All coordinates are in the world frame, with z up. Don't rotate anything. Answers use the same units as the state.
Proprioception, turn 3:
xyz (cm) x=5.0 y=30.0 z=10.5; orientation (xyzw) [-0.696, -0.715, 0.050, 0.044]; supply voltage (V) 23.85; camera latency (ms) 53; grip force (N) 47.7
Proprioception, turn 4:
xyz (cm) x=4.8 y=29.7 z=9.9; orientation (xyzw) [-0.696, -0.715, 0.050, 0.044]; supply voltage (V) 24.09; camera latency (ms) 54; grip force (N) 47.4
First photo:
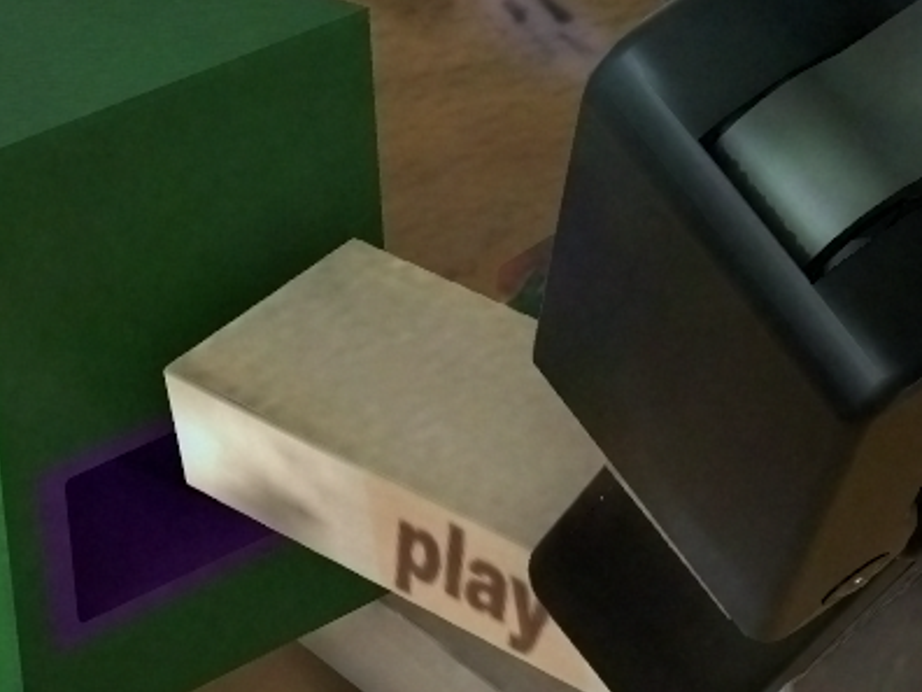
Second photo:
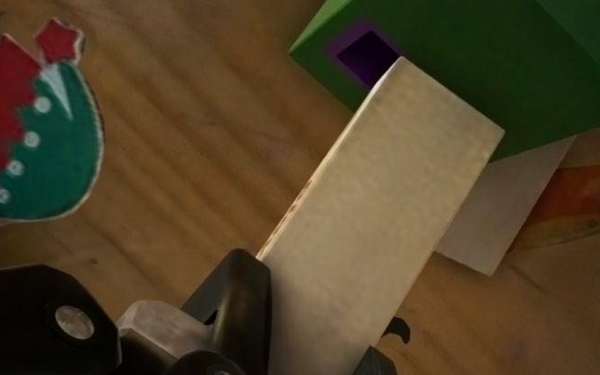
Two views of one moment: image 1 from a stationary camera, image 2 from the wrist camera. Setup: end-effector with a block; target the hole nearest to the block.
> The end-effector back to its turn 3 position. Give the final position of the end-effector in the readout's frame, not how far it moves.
x=5.0 y=30.0 z=10.5
